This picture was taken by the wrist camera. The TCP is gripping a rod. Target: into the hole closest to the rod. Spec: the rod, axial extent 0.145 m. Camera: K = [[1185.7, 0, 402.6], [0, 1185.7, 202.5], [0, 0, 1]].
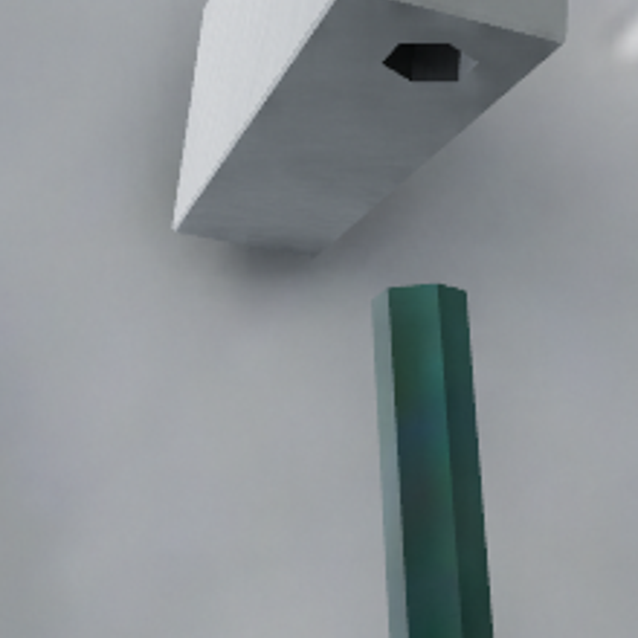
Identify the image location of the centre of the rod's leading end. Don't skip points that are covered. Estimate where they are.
[418, 295]

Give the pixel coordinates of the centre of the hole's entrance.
[429, 63]

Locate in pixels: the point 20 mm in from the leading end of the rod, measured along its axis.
[435, 545]

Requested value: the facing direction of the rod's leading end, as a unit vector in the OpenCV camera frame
[-0.06, -0.95, 0.31]

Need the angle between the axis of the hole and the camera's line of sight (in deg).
63°

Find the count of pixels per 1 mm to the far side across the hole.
5.1

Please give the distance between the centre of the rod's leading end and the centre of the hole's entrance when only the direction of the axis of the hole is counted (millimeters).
21.2 mm

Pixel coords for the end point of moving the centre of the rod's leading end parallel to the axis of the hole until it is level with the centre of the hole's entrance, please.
[434, 65]

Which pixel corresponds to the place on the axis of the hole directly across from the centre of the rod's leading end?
[413, 293]

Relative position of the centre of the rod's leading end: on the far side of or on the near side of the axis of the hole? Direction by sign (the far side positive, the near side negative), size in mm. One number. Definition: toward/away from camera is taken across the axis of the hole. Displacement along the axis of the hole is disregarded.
0.4

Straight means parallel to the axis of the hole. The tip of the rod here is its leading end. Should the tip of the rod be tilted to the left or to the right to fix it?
The tip should be tilted to the right.

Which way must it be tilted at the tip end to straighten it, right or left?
right

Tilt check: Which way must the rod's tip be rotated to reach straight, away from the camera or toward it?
The tip must be rotated 2° away from the camera.

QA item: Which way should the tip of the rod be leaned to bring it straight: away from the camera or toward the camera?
The tip should be leaned 2° away from the camera.

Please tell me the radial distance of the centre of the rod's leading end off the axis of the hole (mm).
0.6 mm
